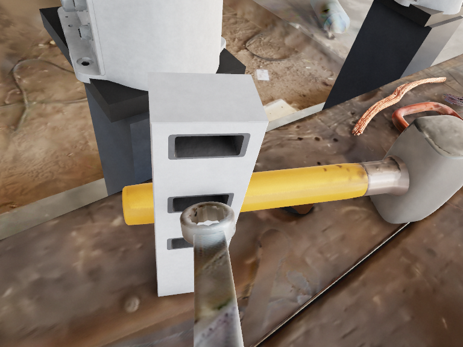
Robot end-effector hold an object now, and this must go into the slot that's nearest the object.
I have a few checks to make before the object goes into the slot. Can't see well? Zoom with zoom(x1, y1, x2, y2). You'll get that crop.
zoom(70, 107, 310, 347)
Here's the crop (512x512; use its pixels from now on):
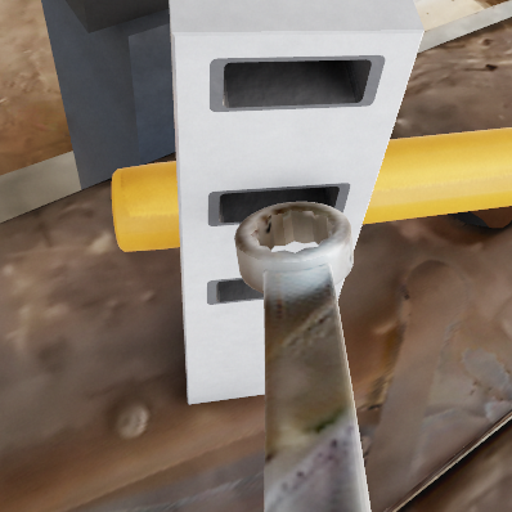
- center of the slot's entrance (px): (279, 204)
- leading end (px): (291, 217)
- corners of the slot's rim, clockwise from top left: (219, 193), (340, 185), (332, 214), (218, 223)
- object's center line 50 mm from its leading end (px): (298, 399)
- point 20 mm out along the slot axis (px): (292, 291)
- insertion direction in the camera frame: [-0.19, -0.77, 0.61]
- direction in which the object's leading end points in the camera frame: [-0.09, -0.40, 0.91]
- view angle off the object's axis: 30°
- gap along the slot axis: 4 mm
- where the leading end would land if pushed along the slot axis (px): (288, 199)
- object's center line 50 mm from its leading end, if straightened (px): (336, 479)

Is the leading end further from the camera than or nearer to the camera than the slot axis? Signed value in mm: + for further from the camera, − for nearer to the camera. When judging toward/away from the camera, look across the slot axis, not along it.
-1

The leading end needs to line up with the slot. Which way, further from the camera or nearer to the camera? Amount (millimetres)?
further, 1 mm

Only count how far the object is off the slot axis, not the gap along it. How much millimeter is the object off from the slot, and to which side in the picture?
2 mm to the right

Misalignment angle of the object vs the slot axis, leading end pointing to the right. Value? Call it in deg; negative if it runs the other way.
4

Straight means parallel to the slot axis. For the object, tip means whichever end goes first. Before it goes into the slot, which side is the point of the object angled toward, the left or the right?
It's angled toward the right.

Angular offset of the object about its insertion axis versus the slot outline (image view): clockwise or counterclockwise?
counterclockwise

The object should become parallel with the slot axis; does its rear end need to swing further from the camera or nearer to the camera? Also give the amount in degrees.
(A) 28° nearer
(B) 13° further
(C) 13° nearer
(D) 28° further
D

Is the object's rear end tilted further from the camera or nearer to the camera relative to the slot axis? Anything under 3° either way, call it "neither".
nearer
